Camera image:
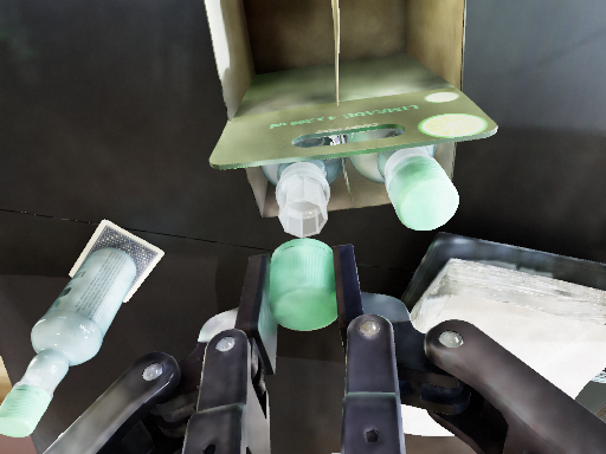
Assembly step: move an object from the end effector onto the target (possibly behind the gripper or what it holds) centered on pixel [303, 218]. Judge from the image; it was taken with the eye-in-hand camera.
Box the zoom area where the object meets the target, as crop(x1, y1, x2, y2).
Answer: crop(190, 180, 380, 370)
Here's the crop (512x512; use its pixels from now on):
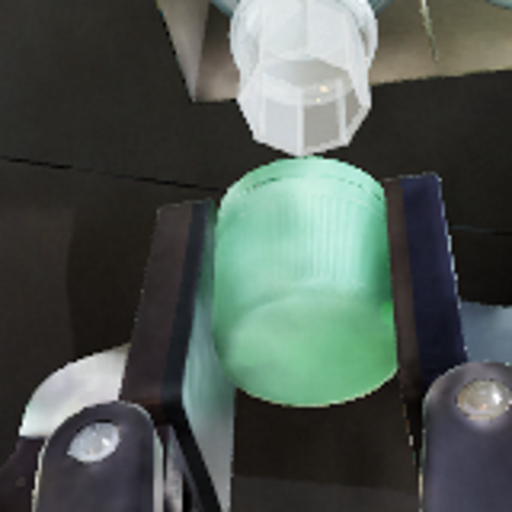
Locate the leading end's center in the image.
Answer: (305, 222)
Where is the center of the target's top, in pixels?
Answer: (304, 103)
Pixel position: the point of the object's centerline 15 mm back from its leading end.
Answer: (309, 304)
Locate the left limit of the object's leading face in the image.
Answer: (217, 224)
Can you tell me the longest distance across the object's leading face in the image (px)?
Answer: 177 px
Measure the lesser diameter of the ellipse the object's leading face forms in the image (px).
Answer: 124 px
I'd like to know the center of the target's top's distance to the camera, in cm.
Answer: 16.0 cm
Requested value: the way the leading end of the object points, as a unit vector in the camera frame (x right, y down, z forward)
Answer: [-0.03, -0.64, 0.77]
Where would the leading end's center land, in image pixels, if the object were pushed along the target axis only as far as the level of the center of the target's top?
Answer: (304, 133)
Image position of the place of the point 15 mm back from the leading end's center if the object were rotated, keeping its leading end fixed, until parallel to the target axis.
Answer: (306, 295)
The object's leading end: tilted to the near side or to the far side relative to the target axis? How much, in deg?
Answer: near side, 6°
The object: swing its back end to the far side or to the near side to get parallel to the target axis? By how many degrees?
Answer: near side, 6°
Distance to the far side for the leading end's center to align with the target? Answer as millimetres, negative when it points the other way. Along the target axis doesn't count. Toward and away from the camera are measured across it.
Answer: -5.6
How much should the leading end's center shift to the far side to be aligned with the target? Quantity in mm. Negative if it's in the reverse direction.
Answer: -5.6
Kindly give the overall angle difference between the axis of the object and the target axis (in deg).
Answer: 6°
